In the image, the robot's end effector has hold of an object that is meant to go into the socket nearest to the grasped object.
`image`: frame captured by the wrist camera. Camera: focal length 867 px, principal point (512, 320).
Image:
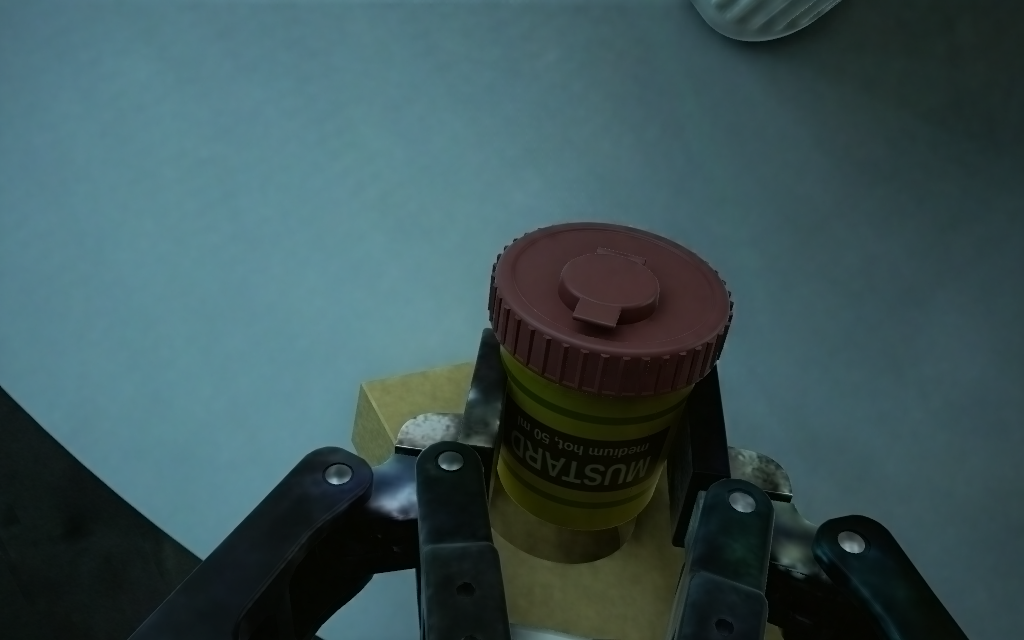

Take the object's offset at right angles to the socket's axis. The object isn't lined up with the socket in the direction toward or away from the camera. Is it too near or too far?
Too far
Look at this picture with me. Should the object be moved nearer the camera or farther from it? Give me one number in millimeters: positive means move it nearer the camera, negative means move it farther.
+2 mm
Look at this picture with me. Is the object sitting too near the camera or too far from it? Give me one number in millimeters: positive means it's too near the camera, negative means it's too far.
-2 mm
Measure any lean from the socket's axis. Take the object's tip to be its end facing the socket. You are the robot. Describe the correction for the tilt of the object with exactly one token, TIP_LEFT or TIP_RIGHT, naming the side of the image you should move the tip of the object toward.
TIP_LEFT
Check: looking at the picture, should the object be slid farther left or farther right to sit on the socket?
Farther left
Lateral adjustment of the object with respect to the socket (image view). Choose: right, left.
Left
